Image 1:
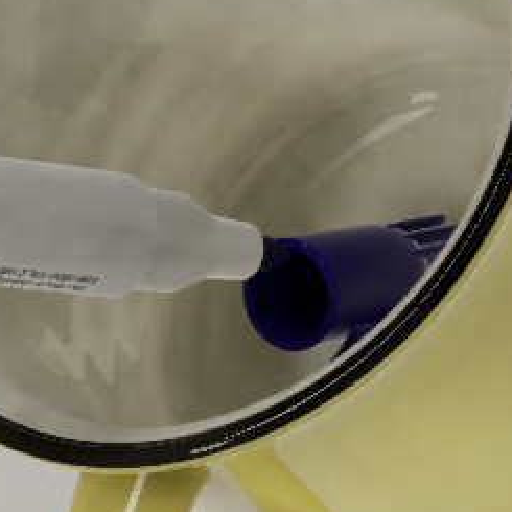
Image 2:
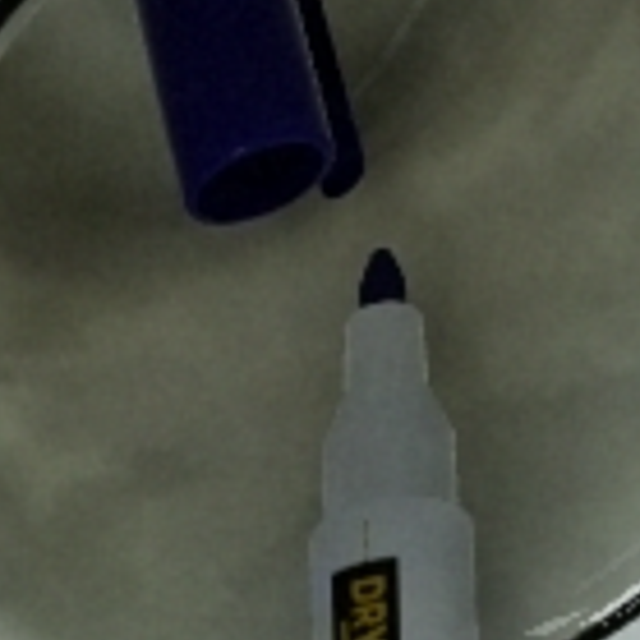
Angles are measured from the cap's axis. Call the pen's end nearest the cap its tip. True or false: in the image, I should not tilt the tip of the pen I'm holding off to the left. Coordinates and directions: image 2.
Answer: False

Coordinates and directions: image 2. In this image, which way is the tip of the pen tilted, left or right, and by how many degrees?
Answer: Right, 11 degrees

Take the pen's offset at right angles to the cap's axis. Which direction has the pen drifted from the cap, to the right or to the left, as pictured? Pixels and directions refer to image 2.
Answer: It has drifted to the right.

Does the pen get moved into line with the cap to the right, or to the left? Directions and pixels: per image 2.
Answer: left

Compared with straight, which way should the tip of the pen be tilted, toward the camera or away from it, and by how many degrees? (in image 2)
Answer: Toward the camera, 12°

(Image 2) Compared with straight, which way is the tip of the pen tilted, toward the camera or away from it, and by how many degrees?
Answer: Away from the camera, 12°

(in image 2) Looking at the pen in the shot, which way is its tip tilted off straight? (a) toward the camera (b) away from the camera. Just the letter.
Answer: b

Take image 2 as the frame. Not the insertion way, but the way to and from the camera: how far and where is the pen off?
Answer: 6.9 mm too close to the camera
